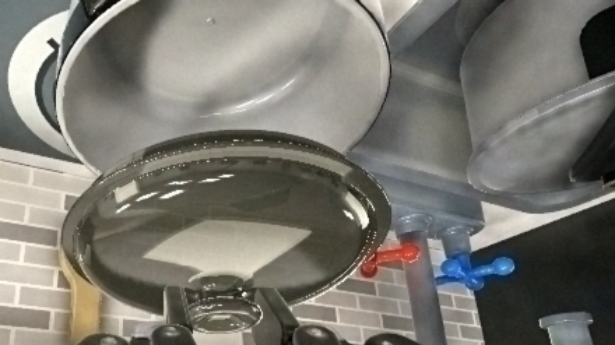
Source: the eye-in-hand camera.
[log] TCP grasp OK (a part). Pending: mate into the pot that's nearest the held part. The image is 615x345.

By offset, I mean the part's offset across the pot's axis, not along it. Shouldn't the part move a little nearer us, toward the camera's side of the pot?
Yes
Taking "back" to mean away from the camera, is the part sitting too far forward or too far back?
too far back
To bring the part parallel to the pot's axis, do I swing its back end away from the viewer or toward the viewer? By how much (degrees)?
away, 5°
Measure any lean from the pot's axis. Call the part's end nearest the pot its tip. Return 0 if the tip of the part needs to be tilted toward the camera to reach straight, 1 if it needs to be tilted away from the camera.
0
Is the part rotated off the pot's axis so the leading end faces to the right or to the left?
left
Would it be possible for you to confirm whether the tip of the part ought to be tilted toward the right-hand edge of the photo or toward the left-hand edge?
It ought to be tilted toward the right-hand edge.
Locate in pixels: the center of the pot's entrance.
x=213, y=126
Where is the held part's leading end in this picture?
x=216, y=232
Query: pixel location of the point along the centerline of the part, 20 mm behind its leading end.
x=219, y=276
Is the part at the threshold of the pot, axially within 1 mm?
no
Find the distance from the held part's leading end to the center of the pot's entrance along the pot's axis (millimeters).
38.3 mm
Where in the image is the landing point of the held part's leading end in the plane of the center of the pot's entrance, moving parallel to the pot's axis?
x=214, y=151
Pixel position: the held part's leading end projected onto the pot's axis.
x=216, y=213
